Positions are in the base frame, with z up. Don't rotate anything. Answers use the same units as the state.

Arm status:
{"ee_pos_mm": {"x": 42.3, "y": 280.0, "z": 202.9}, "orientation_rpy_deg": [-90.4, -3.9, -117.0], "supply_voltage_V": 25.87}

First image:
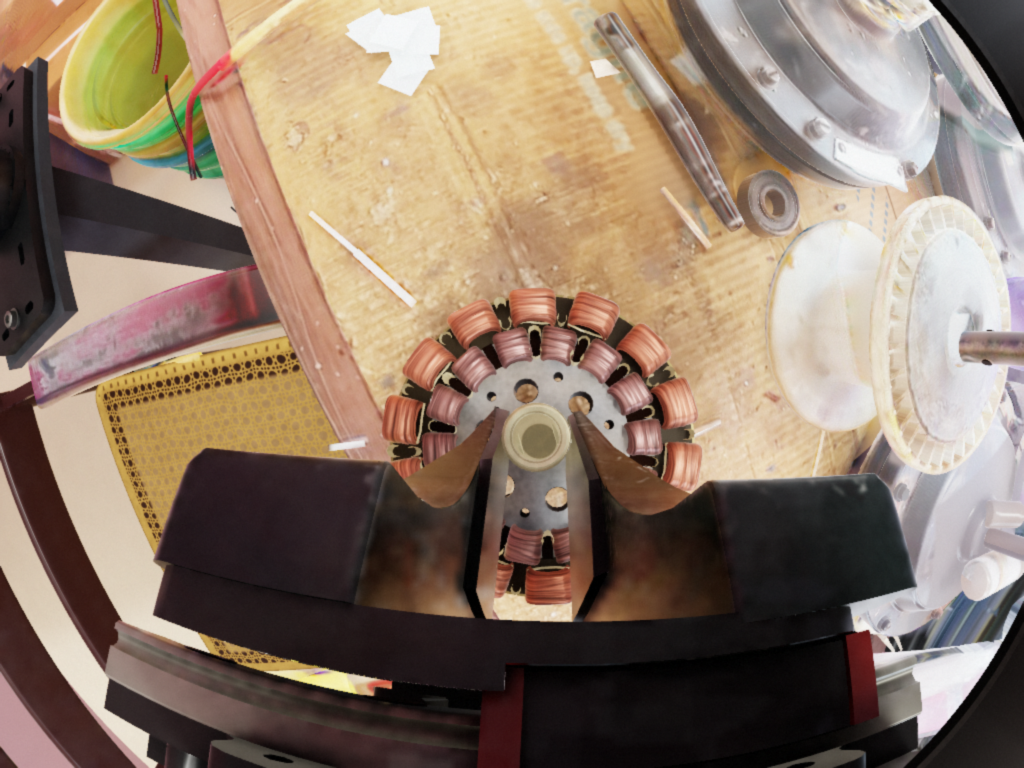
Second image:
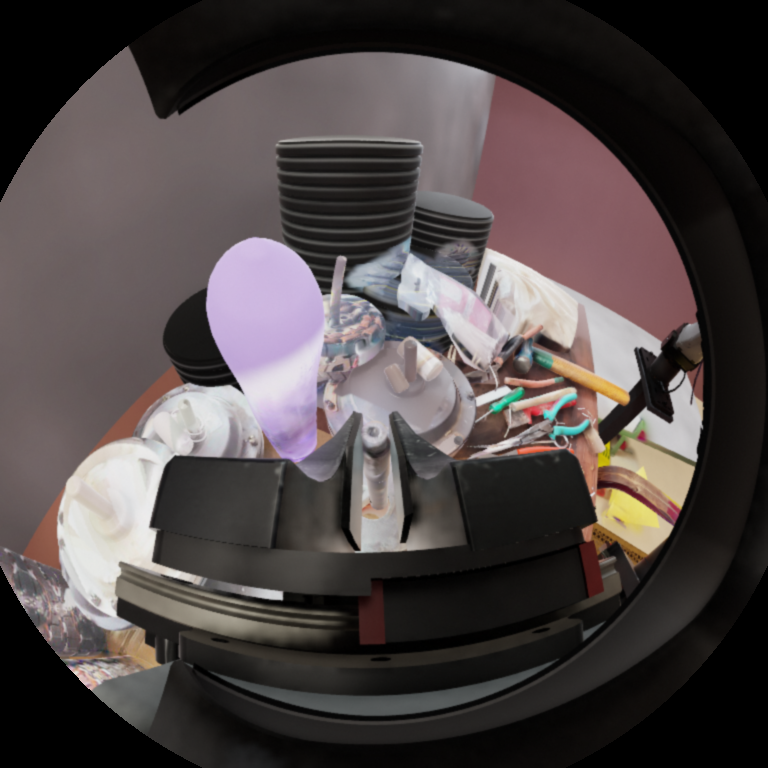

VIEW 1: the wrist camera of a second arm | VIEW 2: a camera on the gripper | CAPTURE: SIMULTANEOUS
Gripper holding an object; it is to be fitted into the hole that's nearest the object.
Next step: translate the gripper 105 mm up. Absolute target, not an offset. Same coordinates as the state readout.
{"x": 42.3, "y": 280.0, "z": 307.9}
